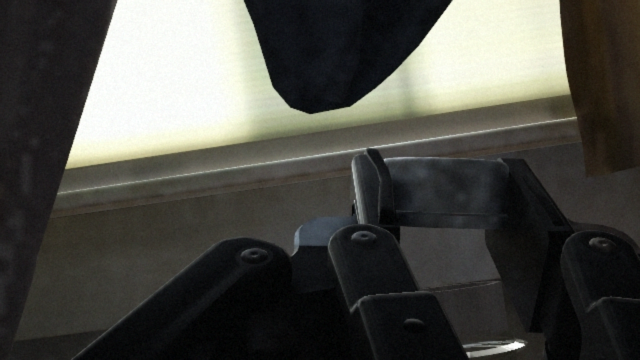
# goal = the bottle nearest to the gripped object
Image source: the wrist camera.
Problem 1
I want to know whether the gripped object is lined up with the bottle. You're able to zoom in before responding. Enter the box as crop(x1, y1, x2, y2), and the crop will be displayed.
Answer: crop(330, 100, 570, 340)
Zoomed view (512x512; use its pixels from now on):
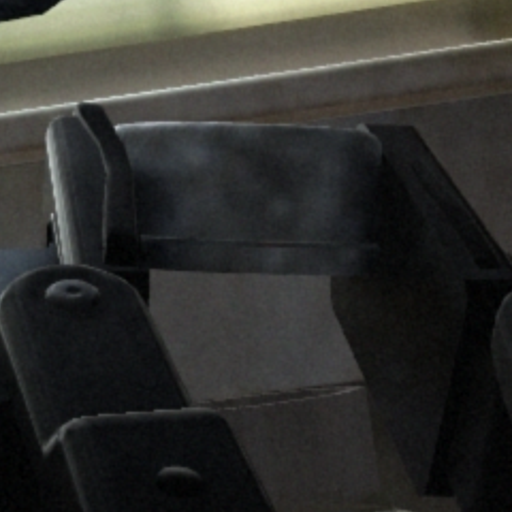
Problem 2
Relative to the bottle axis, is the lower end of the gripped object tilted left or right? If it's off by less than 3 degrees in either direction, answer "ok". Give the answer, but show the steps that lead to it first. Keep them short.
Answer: Lower end at (235, 268)
10 mm back along its center line: (238, 169)
If it were straight, that would be at (222, 171)
The difference has a component of 16.6 px right
At about 9.89 px/mm, that's 16.6 / 9.89 = 1.7 mm
Its top leans asin(1.7 / 10) = 10° that way, so its lower end points left
Answer: Left
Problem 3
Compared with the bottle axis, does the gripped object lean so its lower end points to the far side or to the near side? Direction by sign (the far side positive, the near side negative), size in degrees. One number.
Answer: 4
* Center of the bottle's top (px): (250, 400)
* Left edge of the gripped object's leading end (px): (95, 262)
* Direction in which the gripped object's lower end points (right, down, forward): [-0.03, 1.00, -0.02]
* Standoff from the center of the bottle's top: 13.5 mm
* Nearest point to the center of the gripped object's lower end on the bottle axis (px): (231, 269)
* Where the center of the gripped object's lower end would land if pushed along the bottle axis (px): (254, 401)
